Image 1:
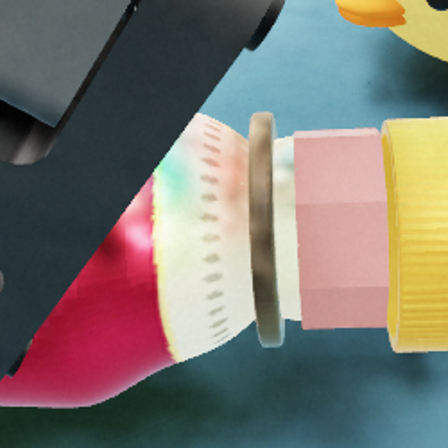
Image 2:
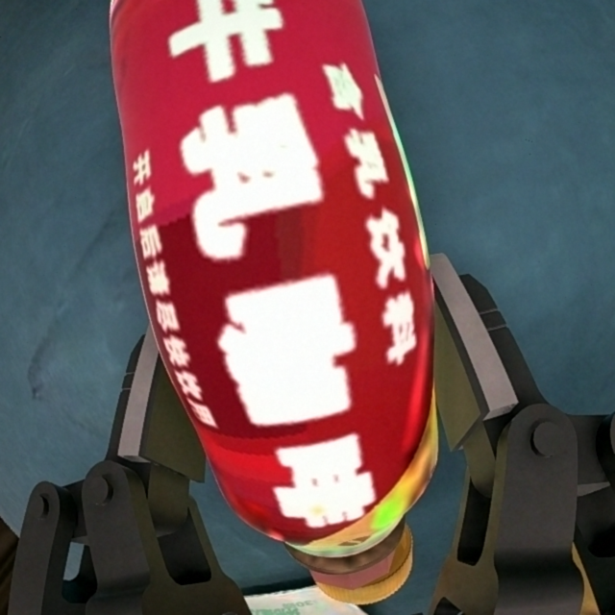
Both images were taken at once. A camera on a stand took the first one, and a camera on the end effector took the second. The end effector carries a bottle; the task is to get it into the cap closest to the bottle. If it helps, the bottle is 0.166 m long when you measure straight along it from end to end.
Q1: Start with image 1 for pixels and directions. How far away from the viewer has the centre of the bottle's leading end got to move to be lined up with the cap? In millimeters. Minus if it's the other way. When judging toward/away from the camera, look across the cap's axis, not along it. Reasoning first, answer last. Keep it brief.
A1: Image 1: leading end at (381, 224), cap at (387, 235)
Image 2: leading end at (349, 551), cap at (357, 542)
Let g be the gap along the axis, d the offset away from image 1's camera, and s the offset downward in image 1
s ≈ -1.7 mm
In image 1 it looks 0.9 mm out along the axis: 1.0 g + 0.08 d = 0.9
In image 2 it looks -3.0 mm across the axis (right is positive): 0.88 d - 0.48 s = -3.0
Solving: g = 1.2 mm, d = -4.3 mm
Final answer: 4.3

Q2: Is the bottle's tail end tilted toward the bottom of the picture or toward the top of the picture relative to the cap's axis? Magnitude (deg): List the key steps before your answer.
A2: Leading end at (381, 224)
30 mm back along its center line: (189, 232)
If it were straight, that would be at (189, 231)
The difference has a component of 0.8 px toward the bottom of the picture
At about 6.36 px/mm, that's 0.8 / 6.36 = 0.1 mm
Its tail end leans asin(0.1 / 30) = 0° that way
Final answer: 0°

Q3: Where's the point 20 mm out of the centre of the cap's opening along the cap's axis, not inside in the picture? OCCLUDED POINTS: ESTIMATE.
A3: (262, 239)

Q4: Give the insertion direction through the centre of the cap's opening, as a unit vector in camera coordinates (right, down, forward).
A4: [1.00, -0.04, -0.07]

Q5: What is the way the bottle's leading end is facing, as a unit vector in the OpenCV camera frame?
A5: [1.00, -0.04, -0.08]

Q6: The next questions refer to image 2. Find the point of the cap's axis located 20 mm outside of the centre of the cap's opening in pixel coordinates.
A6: (349, 509)

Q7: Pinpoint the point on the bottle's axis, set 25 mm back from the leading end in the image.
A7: (339, 506)

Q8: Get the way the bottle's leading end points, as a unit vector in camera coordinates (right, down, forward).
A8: [0.20, 0.96, 0.21]

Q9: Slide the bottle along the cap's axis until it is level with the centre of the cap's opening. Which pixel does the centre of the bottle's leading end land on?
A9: (350, 552)

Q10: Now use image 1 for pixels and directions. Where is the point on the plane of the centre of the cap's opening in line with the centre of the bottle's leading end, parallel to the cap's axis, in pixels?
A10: (389, 224)
